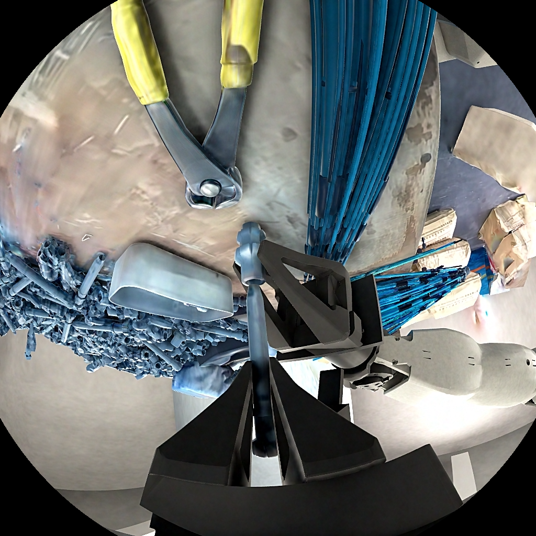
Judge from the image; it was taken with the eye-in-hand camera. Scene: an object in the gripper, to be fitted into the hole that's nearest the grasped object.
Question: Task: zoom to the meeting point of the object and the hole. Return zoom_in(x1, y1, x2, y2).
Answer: zoom_in(200, 260, 300, 360)
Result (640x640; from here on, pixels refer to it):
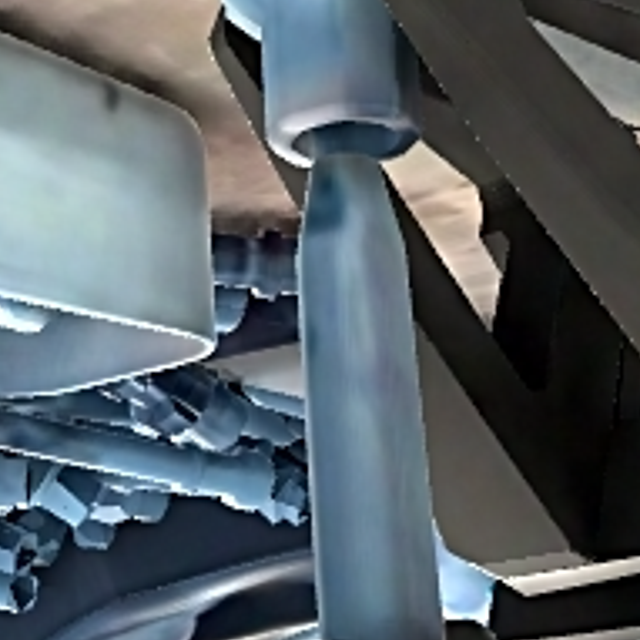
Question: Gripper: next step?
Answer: Swing the object's tail end 4 degrees away from the camera, pivoting on its leading end. Move the object 2.1 mm towards the camera. Then guide it straight in.
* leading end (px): [344, 167]
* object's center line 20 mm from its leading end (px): [359, 364]
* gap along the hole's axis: 1.8 mm
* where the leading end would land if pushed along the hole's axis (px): [342, 150]
